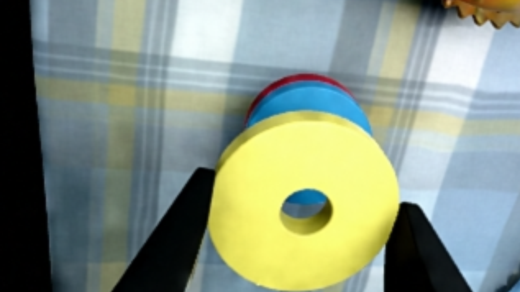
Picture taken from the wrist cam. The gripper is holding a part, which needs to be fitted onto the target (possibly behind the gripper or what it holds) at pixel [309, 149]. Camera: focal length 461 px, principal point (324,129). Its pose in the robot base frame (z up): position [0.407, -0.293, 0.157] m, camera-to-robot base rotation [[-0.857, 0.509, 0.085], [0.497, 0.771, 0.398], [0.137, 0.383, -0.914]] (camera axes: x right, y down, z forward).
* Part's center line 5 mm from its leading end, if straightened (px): (304,207)
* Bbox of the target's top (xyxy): [243, 86, 373, 205]
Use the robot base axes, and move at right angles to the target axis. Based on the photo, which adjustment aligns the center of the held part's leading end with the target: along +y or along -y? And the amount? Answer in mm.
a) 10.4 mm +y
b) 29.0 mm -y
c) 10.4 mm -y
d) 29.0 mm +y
a
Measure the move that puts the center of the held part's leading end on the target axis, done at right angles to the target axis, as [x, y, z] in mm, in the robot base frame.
[-1.3, 10.4, 0.0]
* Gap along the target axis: 44.0 mm
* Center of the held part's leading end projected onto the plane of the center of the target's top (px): (289,127)
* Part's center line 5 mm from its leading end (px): (304,206)
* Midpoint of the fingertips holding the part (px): (299,196)
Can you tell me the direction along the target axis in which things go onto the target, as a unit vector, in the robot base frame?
[0.00, 0.00, -1.00]
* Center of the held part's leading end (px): (302,196)
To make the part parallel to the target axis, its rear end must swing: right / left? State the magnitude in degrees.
2.1° left
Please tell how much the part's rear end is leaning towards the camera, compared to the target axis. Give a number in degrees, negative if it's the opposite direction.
1.5
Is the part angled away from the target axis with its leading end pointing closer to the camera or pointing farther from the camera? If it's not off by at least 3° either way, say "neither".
neither
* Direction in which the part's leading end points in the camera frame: [-0.17, -0.35, 0.92]
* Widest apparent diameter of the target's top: 131 px
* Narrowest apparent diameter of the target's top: 117 px
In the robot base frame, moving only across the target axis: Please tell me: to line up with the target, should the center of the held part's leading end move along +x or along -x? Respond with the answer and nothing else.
-x
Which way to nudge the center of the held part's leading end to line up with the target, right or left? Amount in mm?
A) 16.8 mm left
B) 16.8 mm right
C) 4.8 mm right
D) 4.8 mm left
C
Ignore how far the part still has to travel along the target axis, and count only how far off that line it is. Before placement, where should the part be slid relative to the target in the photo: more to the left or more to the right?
It should be slid more to the right.
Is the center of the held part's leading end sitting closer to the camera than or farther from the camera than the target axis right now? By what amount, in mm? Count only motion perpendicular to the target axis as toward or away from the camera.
9.3 mm closer
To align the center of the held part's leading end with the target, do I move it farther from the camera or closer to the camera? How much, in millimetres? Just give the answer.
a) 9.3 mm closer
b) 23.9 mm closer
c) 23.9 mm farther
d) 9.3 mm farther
d
